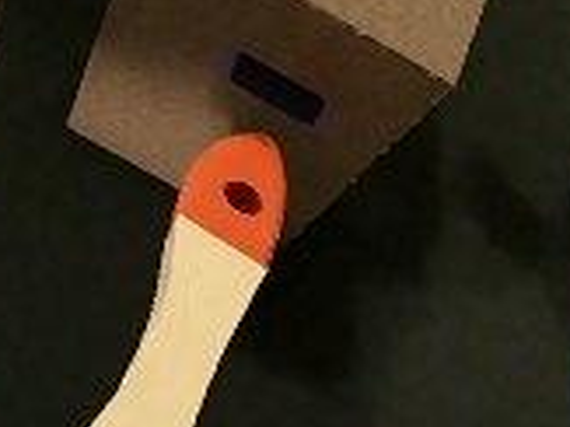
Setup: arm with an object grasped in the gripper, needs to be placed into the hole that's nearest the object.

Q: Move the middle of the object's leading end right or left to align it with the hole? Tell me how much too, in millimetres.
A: Left, 3 mm
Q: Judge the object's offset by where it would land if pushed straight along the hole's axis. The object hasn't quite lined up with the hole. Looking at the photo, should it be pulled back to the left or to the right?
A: It should be pulled back to the left.
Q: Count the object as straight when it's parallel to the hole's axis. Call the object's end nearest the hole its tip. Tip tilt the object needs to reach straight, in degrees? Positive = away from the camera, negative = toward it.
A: -13°
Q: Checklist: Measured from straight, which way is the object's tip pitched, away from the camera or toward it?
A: The tip is pitched 13° away from the camera.
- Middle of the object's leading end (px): (262, 145)
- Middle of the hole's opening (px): (276, 90)
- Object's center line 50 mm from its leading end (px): (184, 304)
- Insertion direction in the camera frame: [0.40, -0.80, 0.44]
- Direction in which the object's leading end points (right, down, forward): [0.36, -0.69, 0.63]
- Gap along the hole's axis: 16 mm
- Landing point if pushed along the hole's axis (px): (287, 93)
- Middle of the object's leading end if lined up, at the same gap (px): (251, 141)
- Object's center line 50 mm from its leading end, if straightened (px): (173, 331)
